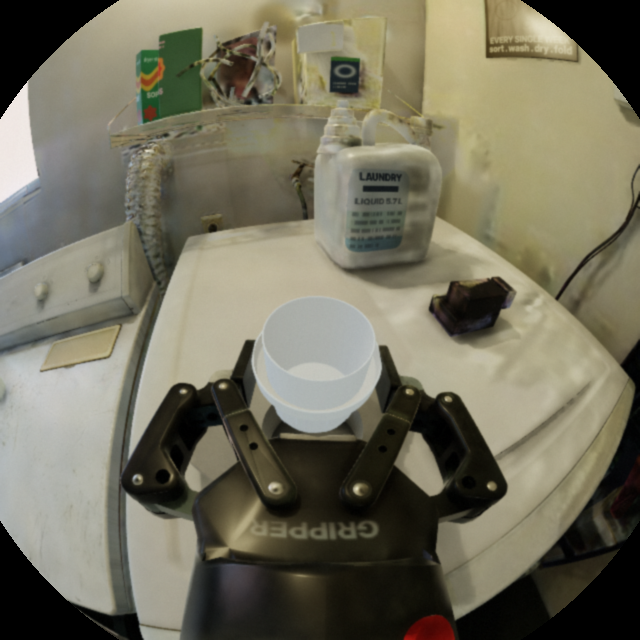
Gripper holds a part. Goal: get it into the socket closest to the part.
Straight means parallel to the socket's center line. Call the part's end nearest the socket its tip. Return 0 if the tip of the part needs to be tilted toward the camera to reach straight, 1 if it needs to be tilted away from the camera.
0
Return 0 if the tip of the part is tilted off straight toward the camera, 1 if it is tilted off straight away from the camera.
1
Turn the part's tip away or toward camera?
toward
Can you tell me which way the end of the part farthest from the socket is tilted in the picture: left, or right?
Right
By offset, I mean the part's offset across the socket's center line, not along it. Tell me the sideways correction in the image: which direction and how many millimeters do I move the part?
Left, 2.0 mm
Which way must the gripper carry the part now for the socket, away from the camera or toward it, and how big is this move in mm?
Toward the camera, 22.9 mm.
